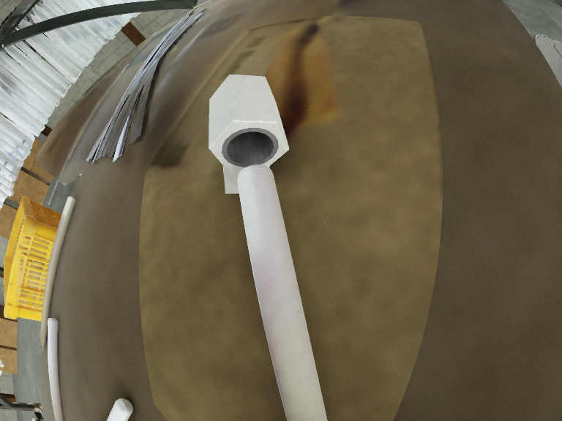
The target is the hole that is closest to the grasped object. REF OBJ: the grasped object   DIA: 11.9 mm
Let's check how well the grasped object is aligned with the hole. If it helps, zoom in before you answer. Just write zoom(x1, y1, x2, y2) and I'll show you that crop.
zoom(170, 80, 400, 310)
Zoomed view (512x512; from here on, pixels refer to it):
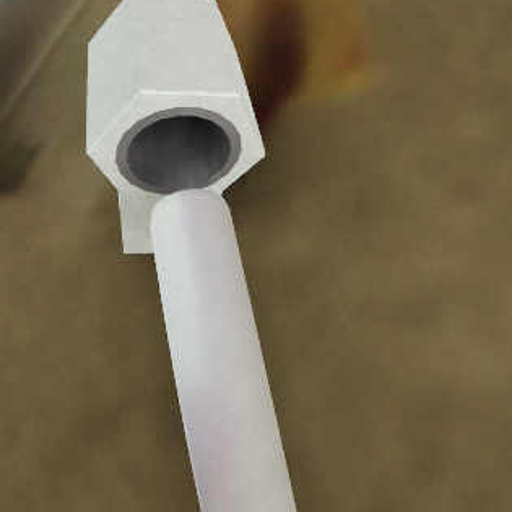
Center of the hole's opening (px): (179, 154)
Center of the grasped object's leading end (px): (187, 205)
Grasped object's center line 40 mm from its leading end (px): (242, 481)
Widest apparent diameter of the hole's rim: 105 px
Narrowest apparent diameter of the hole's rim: 71 px
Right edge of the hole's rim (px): (231, 146)
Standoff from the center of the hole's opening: 11.1 mm
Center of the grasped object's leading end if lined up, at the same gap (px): (187, 208)
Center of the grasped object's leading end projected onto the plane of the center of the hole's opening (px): (179, 151)
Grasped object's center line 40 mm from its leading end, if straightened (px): (234, 480)

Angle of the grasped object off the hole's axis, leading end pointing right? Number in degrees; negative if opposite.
-1

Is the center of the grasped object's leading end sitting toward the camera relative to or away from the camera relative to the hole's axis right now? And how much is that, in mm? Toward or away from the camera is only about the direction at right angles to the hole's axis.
Toward, 0.6 mm

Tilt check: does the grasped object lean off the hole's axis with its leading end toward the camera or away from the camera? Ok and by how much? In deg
Toward, 5°

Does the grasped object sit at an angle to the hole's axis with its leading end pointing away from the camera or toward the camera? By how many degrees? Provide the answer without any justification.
Toward, 5°
